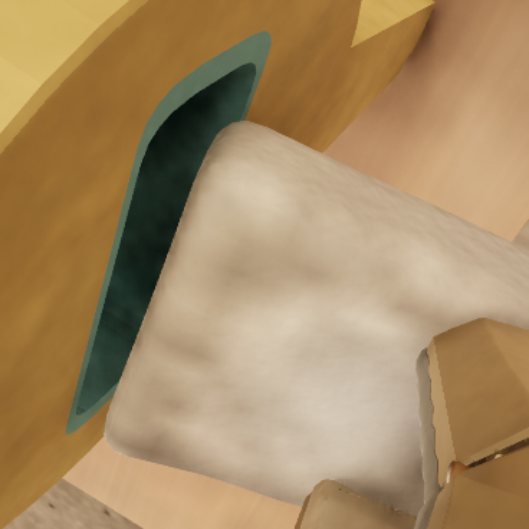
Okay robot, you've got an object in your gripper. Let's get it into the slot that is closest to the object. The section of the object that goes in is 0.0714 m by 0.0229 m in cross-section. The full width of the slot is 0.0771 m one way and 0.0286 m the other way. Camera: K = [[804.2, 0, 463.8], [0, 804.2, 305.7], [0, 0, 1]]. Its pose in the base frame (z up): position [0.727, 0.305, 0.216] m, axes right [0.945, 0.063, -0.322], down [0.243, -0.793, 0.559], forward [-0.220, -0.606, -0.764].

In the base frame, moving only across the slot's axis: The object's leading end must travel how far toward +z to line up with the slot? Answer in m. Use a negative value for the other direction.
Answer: -0.004
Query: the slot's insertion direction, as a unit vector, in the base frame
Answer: [-0.91, 0.43, 0.00]
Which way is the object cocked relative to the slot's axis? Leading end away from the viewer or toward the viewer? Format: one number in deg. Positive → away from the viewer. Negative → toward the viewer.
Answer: -13
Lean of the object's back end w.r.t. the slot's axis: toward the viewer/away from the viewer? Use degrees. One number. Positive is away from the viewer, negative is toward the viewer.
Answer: +13
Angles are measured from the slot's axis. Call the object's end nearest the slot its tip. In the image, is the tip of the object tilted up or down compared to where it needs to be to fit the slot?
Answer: down
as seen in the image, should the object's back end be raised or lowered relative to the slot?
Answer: it should be lowered.
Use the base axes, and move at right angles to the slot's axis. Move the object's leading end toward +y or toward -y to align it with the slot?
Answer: +y
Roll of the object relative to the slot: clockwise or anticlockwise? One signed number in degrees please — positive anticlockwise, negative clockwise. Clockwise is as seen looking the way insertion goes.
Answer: -4
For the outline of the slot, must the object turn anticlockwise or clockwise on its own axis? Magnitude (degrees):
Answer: Anticlockwise, 4°
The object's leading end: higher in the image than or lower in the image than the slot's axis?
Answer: Lower
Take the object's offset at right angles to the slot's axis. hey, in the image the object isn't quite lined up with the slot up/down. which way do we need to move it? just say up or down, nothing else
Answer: up
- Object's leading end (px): (152, 293)
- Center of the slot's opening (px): (157, 259)
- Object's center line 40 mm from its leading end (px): (367, 370)
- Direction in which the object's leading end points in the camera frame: [-0.88, -0.36, -0.32]
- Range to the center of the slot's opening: 14.8 cm
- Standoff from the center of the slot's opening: 0.003 m
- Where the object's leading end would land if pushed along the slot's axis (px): (138, 284)
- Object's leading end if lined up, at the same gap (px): (171, 268)
